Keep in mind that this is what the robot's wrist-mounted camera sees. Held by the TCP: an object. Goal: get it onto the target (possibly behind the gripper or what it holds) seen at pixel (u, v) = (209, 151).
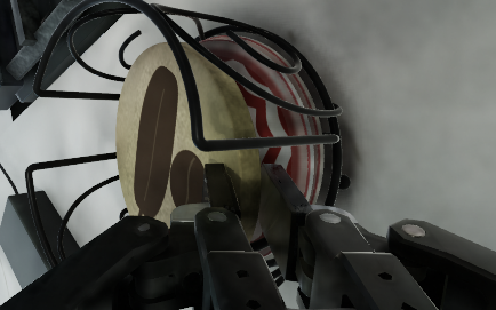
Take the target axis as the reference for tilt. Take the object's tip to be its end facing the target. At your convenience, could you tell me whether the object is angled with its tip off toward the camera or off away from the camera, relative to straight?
Toward
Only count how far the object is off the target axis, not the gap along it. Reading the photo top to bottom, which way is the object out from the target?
Toward the bottom
